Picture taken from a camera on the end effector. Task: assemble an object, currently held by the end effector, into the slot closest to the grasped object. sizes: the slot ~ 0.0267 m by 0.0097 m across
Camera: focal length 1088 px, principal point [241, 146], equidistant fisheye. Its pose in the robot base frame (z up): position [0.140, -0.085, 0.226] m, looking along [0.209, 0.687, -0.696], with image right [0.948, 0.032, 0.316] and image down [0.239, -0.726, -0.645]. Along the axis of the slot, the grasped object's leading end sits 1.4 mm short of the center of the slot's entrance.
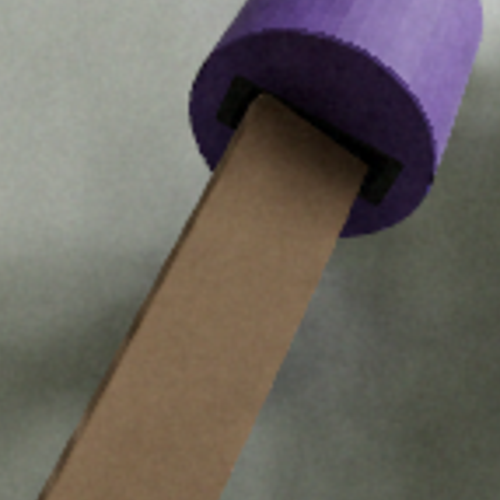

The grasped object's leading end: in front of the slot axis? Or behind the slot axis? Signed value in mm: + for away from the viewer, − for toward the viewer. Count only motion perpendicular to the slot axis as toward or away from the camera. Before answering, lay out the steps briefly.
Leading end at [310, 134], slot at [308, 141]
Gap along the axis ≈ 1.4 mm
Pushed straight in, it lands at [313, 129]
Its miss has a component of 12.5 px toward the viewer
Scale that way ≈ 4.45 px/mm
Offset = 12.5 / 4.45 = 2.8 mm
Answer: -2.8
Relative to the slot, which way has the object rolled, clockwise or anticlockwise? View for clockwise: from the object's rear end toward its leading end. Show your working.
Across its leading end, its midline runs from [257, 96] to [362, 172]
Matched to the slot, that would run from [251, 104] to [369, 165]
So it's rolled about 14° clockwise
Answer: Clockwise
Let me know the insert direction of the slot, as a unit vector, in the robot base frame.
[0.34, 0.94, 0.00]
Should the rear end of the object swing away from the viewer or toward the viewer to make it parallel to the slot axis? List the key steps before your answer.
If it were straight, the object would be seen about 42° from end-on
It's seen about 54° from end-on
Its rear end leans 54 - 42 = 12° away from the viewer, so its leading end points toward the viewer
Answer: Toward
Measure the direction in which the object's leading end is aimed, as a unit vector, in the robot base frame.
[0.31, 0.93, 0.22]
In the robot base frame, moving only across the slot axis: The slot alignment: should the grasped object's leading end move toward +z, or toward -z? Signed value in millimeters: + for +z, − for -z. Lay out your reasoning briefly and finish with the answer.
Move to the right ≈ 0.1 mm, along [0.94, -0.34, 0.02]
Move away from the viewer ≈ 2.8 mm, along [0.02, -0.01, -1.00]
z: 0.1 × 0.02 + 2.8 × -1.0 = -2.8 mm
Answer: -2.8
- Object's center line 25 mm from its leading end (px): [252, 254]
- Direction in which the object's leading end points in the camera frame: [0.39, -0.74, 0.55]
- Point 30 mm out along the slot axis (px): [246, 262]
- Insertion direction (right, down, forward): [0.35, -0.60, 0.72]
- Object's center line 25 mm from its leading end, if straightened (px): [259, 234]
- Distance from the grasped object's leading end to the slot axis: 2.8 mm
